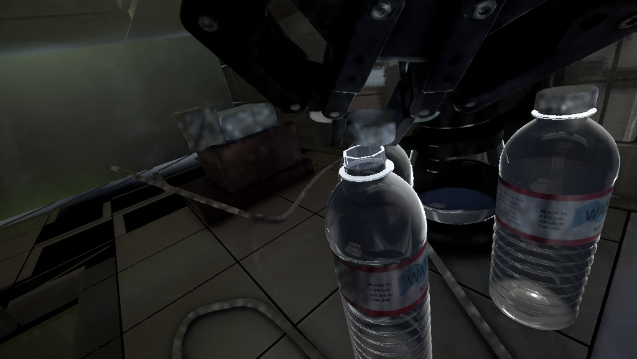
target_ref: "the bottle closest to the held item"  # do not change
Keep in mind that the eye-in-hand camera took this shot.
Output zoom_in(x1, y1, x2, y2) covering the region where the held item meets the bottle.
zoom_in(310, 90, 410, 190)
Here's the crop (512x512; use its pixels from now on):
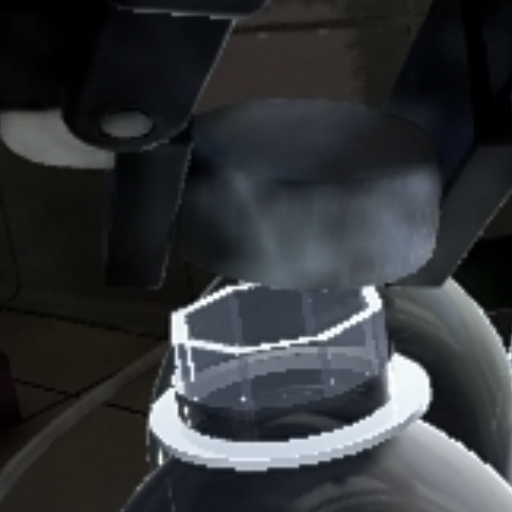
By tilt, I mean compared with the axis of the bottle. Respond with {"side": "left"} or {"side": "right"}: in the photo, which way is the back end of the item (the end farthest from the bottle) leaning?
{"side": "right"}
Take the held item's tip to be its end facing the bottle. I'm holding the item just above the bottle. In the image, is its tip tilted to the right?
No
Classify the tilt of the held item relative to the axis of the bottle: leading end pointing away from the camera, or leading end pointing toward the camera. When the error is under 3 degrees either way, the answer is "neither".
away
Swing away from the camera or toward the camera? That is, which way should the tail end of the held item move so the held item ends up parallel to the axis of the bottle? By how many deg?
away, 7.0 degrees
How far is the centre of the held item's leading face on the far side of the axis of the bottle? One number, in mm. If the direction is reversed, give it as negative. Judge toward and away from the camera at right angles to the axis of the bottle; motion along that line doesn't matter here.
4
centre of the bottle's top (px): (273, 310)
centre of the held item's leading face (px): (296, 235)
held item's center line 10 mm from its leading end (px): (305, 148)
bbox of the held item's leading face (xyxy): [163, 186, 433, 293]
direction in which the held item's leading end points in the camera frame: [0.00, 0.84, 0.54]
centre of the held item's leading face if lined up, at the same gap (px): (264, 249)
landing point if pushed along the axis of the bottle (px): (303, 295)
